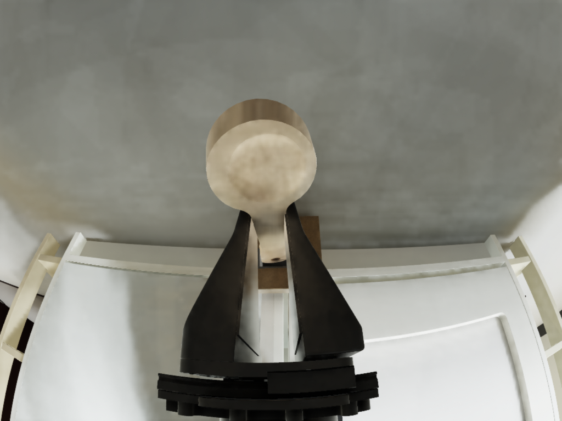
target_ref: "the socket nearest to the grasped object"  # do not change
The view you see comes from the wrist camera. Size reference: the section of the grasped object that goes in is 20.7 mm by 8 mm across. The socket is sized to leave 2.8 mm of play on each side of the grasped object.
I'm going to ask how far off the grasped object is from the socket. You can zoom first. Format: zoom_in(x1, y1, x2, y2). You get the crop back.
zoom_in(230, 190, 330, 290)
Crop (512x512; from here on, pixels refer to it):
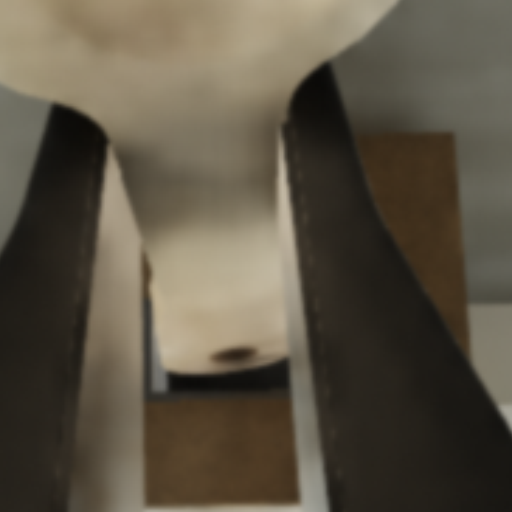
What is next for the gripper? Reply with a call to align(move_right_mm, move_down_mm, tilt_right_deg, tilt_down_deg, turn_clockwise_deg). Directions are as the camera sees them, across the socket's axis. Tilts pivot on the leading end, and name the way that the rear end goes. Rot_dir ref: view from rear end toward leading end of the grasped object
align(0.6, -0.8, 1, 0, 8)
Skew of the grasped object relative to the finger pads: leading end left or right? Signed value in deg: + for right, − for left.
0
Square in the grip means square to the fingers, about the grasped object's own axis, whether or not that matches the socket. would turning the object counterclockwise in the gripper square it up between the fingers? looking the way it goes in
no
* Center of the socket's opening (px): (237, 347)
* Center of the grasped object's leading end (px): (232, 345)
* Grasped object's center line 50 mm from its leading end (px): (214, 242)
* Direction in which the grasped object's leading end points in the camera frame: [0.02, 0.41, 0.91]
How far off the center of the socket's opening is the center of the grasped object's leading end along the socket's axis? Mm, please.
Hard to tell when looking along the axis: about 0 to 16 mm. A side view would help.
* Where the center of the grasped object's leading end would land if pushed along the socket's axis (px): (233, 352)
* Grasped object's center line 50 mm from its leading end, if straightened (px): (219, 245)
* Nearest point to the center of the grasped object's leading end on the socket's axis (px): (236, 340)
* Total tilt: 1 degree
